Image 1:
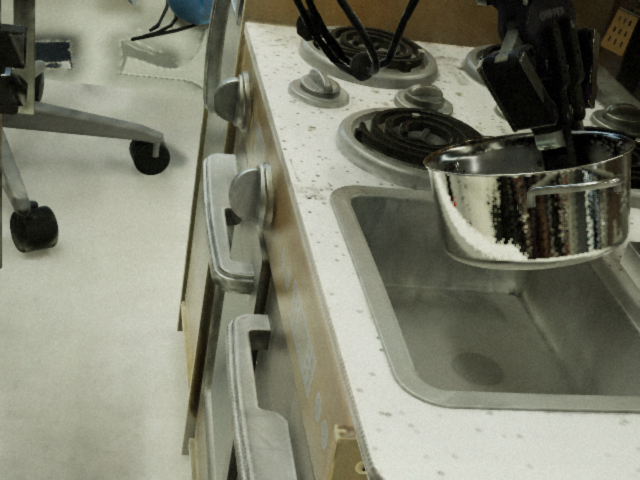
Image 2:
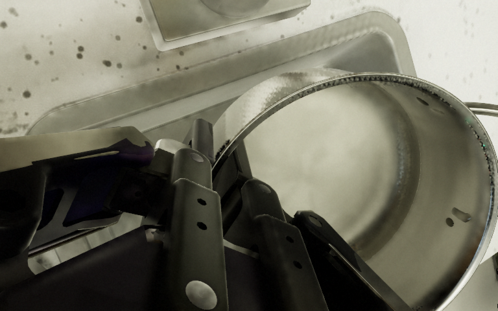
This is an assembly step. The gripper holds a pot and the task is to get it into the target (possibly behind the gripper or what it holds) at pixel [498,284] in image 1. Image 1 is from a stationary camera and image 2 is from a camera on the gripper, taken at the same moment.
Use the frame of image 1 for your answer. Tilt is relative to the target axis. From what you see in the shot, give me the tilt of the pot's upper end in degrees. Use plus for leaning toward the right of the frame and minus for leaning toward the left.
-20°

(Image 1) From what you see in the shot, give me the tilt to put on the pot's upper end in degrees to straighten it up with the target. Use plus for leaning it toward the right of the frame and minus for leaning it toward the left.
20°

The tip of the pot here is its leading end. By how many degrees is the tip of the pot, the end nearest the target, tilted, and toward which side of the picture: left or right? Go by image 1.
20° to the right

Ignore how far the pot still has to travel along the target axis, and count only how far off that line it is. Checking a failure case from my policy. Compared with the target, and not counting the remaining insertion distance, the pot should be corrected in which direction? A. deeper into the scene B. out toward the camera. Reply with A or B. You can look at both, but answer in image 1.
B

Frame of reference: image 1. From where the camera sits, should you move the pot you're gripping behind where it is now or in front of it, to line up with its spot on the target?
In front

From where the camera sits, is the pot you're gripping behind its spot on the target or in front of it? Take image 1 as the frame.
Behind

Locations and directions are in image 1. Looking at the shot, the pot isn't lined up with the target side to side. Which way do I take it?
Left

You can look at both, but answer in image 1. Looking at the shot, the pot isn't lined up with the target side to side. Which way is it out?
Right

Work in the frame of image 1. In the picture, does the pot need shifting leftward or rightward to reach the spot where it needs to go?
It needs shifting leftward.

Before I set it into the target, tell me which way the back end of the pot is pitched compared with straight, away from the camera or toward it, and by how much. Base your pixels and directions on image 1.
Away from the camera by 9°

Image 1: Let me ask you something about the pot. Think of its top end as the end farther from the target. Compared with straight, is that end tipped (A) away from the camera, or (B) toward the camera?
A
